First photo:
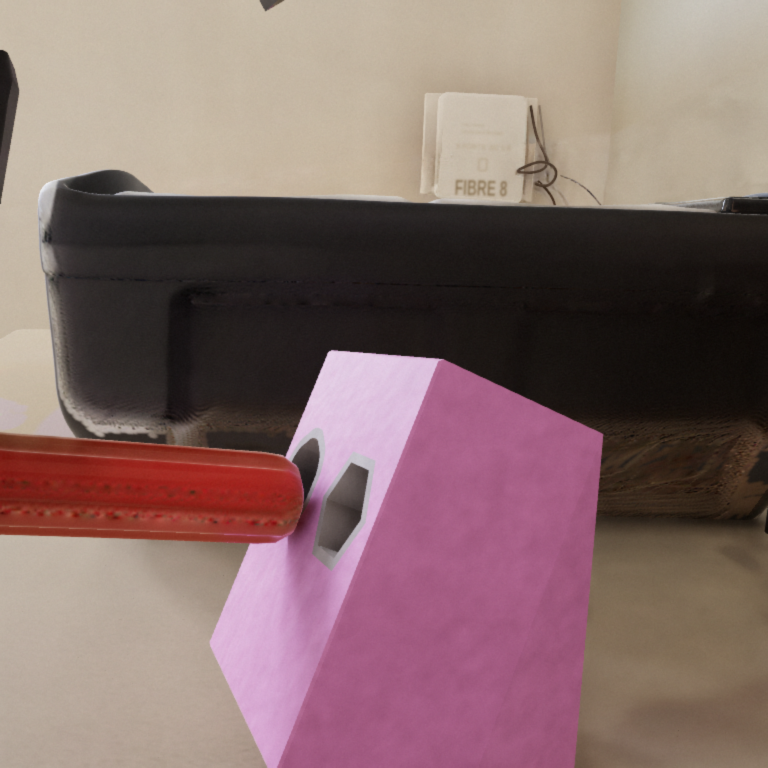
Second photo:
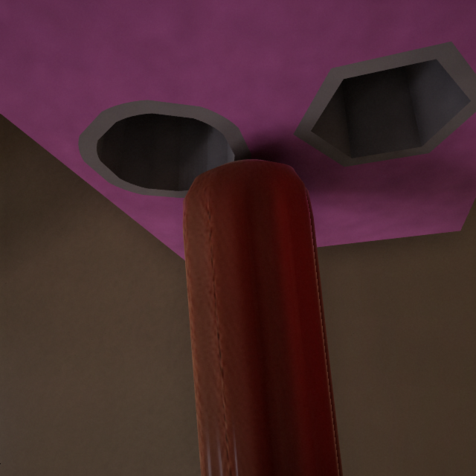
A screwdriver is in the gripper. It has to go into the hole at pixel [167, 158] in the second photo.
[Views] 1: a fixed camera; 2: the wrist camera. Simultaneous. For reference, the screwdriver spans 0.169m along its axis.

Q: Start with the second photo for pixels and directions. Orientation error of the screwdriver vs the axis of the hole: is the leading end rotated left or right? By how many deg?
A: Left, 6°
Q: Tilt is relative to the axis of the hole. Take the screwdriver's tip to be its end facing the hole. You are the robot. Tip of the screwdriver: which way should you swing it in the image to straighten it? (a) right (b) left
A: a
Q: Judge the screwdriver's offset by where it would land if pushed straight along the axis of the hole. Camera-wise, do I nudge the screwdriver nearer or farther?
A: farther
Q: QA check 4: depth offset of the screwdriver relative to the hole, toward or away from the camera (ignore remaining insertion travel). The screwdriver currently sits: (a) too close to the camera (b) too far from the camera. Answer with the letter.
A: a
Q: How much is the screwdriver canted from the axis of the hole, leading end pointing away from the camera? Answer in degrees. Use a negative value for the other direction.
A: -15
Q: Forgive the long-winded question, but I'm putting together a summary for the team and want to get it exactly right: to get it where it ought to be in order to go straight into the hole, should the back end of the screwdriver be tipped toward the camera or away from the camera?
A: Toward
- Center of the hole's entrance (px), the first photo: (298,480)
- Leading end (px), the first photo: (300,500)
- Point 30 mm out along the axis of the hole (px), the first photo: (164,430)
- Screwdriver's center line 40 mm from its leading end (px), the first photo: (89,489)
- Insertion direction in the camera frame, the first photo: [0.85, 0.38, 0.36]
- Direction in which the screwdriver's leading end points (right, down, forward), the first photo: [0.92, 0.10, 0.37]
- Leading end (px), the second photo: (242,164)
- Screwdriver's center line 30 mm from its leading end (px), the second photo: (264,384)
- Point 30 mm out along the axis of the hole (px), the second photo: (152,378)
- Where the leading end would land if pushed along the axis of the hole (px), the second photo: (242,156)
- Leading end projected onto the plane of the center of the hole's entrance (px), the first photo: (306,502)
